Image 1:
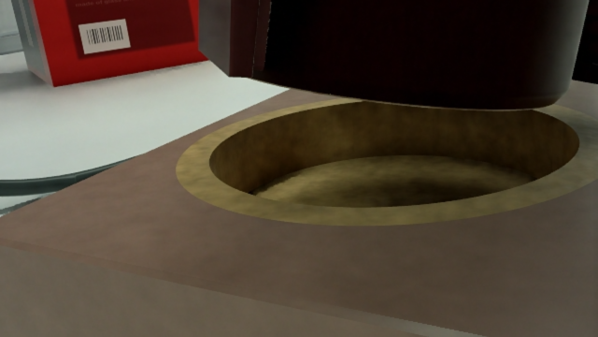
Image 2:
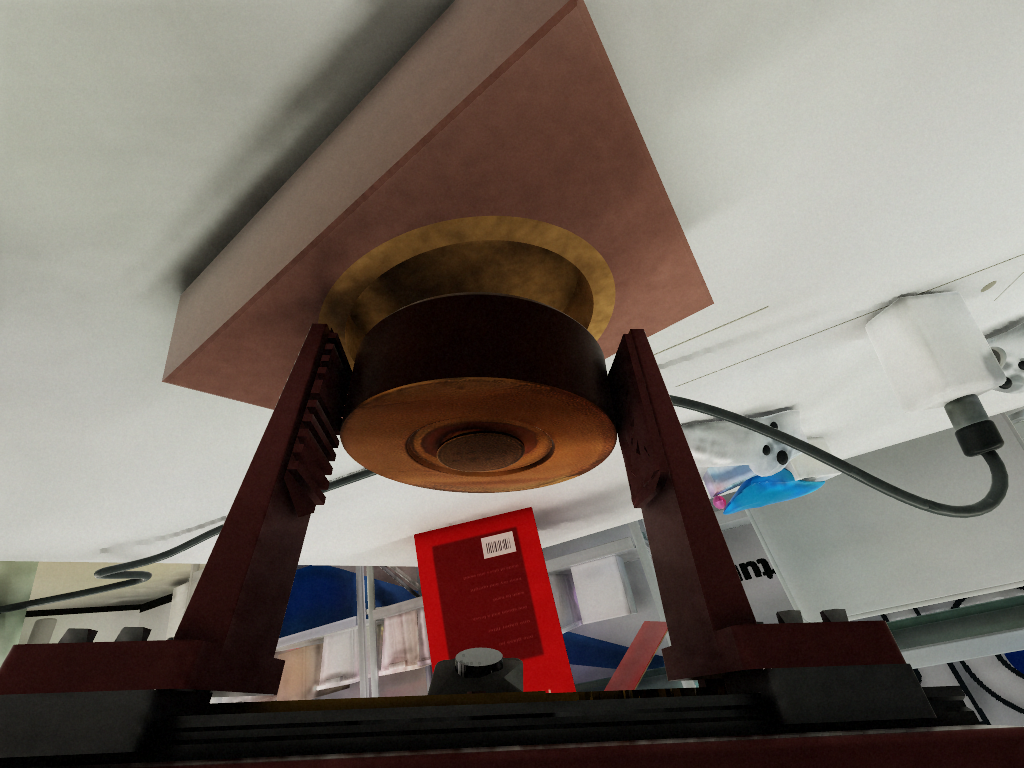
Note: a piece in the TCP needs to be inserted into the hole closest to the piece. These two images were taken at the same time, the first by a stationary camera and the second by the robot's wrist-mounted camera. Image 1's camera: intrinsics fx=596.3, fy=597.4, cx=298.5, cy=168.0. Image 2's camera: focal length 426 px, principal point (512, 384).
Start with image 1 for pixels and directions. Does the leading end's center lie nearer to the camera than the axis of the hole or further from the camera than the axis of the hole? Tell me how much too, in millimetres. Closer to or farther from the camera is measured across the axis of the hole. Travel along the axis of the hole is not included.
nearer, 0.3 mm
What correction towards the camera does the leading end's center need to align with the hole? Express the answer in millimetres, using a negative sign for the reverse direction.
-0.3
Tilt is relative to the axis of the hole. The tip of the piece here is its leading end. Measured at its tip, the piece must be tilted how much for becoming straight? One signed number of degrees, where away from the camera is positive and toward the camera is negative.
+3.7°
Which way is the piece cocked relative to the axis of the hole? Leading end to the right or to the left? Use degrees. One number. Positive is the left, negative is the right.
10.7
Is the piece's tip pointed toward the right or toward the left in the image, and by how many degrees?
Toward the left, 10.7°
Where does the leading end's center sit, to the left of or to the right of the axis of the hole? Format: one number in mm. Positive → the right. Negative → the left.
0.2
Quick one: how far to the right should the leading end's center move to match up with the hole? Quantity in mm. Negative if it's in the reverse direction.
-0.2
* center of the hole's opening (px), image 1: (385, 138)
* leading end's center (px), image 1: (382, 77)
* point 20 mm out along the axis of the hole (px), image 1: (380, 55)
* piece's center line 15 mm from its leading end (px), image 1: (391, 11)
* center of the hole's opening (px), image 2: (475, 337)
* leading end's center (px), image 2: (482, 372)
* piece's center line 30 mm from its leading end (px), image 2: (481, 456)
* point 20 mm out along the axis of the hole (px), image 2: (485, 385)
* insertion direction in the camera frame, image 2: [-0.21, -0.85, 0.48]
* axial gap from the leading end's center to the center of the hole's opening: 14.9 mm
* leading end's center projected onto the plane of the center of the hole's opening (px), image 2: (475, 336)
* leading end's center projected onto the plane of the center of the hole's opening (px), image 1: (386, 138)
